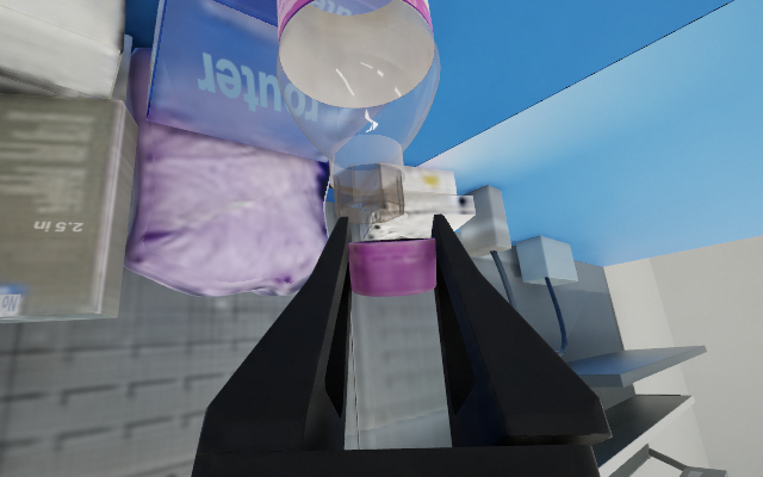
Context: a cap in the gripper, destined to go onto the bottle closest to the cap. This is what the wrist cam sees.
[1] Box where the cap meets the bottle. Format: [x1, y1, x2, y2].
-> [310, 140, 500, 330]
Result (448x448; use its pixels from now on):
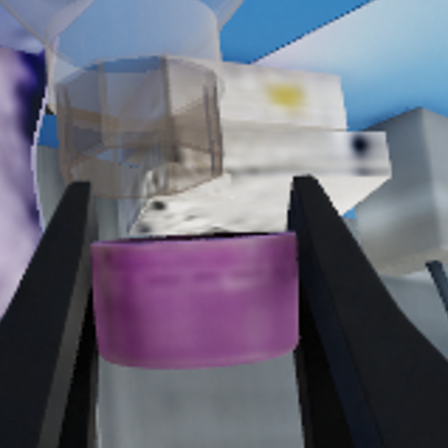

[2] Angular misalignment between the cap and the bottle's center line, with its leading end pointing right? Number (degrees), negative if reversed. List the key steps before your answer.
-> Leading end at [192, 236]
10 mm back along its center line: [196, 305]
If it were straight, that would be at [198, 303]
The difference has a component of 2.5 px left
At about 6.96 px/mm, that's 2.5 / 6.96 = 0.4 mm
Its rear end leans asin(0.4 / 10) = 2° that way, so its leading end points right
So: +2

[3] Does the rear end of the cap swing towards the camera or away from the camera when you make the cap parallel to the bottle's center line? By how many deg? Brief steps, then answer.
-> If it were straight, the cap would be seen about 74° from end-on
It's seen about 92° from end-on
Its rear end leans 92 - 74 = 18° away from the camera, so its leading end points towards the camera
So: 18° towards

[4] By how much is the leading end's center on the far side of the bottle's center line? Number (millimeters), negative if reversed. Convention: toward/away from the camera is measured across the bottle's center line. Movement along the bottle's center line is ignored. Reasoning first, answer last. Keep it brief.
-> Leading end at [192, 236], bottle at [143, 172]
Gap along the axis ≈ 9.4 mm
Pushed straight on, it lands at [186, 176]
Its miss has a component of 7.7 px away from the camera
Scale that way ≈ 2.32 px/mm
Offset = 7.7 / 2.32 = 3.3 mm
So: +3.3

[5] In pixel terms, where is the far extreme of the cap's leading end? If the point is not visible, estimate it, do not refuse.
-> [190, 233]

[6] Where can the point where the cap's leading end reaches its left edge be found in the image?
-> [88, 242]

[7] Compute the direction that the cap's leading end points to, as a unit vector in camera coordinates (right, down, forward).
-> [-0.06, -1.00, -0.03]

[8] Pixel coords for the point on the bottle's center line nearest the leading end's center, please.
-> [148, 234]
